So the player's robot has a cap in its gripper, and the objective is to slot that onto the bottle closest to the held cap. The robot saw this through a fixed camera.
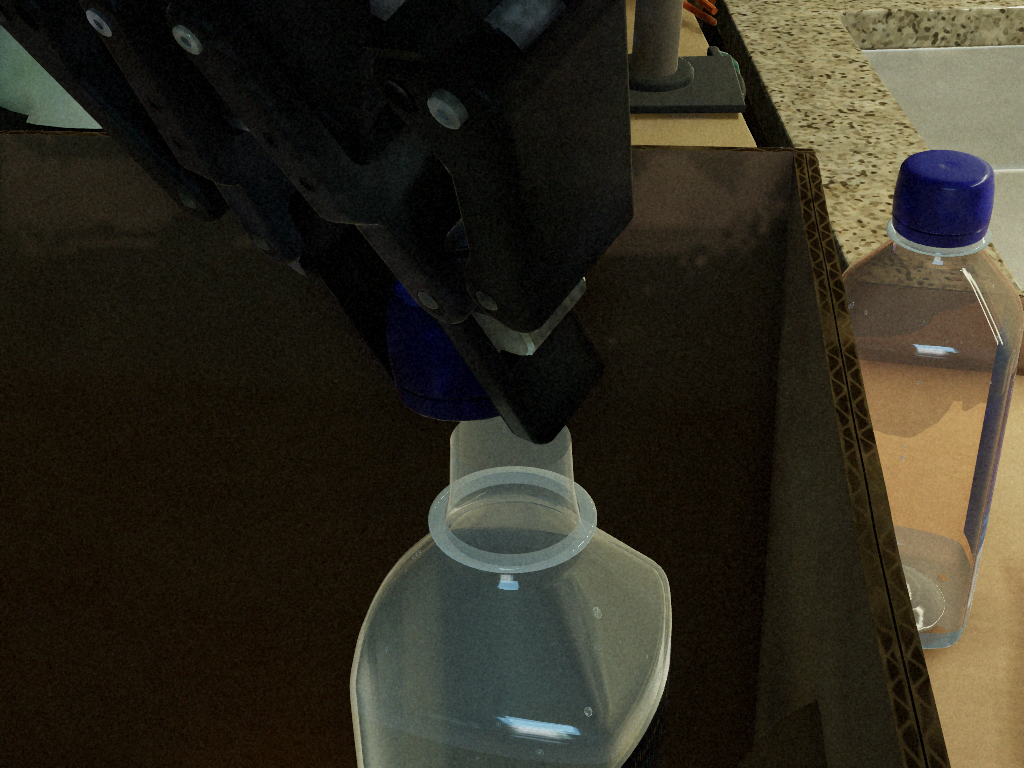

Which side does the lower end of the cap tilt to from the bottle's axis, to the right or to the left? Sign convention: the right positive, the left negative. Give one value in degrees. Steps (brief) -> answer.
Lower end at (475,384)
10 mm back along its center line: (469,338)
If it were straight, that would be at (473,340)
The difference has a component of 4.3 px to the left
At about 5.25 px/mm, that's 4.3 / 5.25 = 0.8 mm
Its top leans asin(0.8 / 10) = 5° that way, so its lower end points to the right
Final answer: +5
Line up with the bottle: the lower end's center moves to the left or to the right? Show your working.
Lower end at (475,384), bottle at (510,439)
Gap along the axis ≈ 5.9 mm
Pushed straight on, it lands at (476,409)
Its miss has a component of 33.3 px to the left
Scale that way ≈ 5.18 px/mm
Offset = 33.3 / 5.18 = 6.4 mm
Final answer: Right
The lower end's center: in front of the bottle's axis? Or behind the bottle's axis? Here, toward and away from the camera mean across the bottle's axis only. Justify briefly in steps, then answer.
Lower end at (475,384), bottle at (510,439)
Gap along the axis ≈ 5.9 mm
Pushed straight on, it lands at (476,409)
Its miss has a component of 30.1 px away from the viewer
Scale that way ≈ 2.88 px/mm
Offset = 30.1 / 2.88 = 10.5 mm
Final answer: Behind
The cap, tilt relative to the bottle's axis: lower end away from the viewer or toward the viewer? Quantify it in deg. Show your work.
Lower end at (475,384)
10 mm back along its center line: (469,338)
If it were straight, that would be at (473,340)
The difference has a component of 2.0 px away from the viewer
At about 2.66 px/mm, that's 2.0 / 2.66 = 0.8 mm
Its top leans asin(0.8 / 10) = 5° that way, so its lower end points toward the viewer
Final answer: Toward, 5°
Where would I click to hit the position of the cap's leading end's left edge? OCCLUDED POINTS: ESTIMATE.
(398,392)
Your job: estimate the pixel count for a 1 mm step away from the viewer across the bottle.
3.0
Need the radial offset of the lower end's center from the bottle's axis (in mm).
12.3 mm
